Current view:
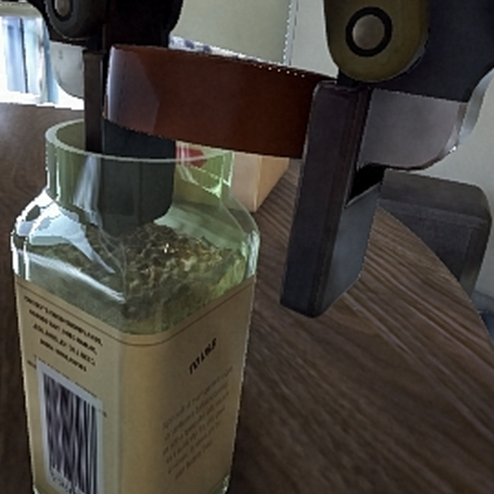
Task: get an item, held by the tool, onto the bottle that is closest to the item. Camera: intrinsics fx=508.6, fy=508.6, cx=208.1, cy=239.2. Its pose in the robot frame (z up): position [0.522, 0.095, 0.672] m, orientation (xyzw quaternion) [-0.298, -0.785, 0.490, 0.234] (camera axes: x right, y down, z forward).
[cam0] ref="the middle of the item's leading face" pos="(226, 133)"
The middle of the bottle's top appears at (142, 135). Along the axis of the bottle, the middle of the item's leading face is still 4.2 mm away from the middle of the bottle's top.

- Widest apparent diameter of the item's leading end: 248 px
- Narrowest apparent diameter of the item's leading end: 27 px
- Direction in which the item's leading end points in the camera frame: [-0.15, 0.94, 0.30]
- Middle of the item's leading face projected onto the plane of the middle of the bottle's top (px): (224, 155)
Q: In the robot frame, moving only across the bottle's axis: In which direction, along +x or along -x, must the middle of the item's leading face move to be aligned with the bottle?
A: +x
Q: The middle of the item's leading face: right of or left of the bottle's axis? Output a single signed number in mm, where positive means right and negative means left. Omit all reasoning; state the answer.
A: 16
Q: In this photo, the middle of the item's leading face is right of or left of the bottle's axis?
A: Right
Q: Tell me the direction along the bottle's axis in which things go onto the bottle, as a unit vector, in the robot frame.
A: [0.00, 0.00, -1.00]
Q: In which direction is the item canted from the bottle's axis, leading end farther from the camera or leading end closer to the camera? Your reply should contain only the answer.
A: Closer
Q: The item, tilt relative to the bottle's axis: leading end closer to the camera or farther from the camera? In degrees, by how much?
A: 6 degrees closer
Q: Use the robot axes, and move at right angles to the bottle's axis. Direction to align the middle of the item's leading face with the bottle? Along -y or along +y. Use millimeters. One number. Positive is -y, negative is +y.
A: 19
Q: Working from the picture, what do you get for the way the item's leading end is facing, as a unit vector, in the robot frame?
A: [0.13, 0.02, -0.99]
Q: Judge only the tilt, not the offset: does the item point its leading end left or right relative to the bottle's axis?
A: Left
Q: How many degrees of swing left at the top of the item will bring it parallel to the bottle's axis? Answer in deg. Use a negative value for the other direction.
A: 5
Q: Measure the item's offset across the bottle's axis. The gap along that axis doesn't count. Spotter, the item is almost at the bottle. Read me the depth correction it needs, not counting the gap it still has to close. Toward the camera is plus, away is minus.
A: -12 mm
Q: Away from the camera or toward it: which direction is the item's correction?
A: Away from the camera.
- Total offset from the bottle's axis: 20 mm
